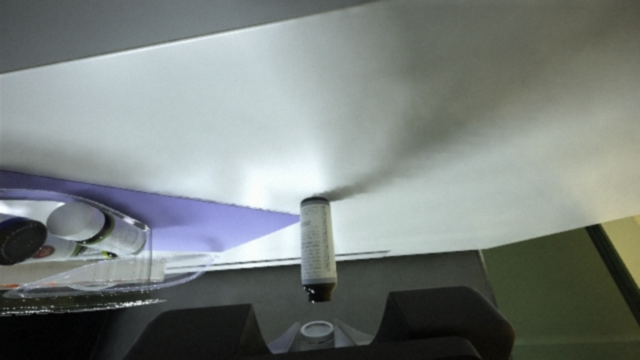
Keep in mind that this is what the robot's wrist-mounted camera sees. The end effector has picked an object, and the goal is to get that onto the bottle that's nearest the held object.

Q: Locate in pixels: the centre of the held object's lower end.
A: [317, 328]
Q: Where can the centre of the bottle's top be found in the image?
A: [320, 301]
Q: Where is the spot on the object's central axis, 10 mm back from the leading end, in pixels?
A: [318, 346]
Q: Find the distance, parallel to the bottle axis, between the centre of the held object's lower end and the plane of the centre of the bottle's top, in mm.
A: 14.6 mm
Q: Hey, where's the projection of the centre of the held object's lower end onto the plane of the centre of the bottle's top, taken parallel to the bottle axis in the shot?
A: [316, 301]
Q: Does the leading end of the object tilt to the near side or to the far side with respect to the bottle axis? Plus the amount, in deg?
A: 13° to the near side
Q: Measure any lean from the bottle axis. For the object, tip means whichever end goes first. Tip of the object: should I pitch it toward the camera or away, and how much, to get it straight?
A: Away, 13°
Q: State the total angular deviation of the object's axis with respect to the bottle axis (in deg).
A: 13
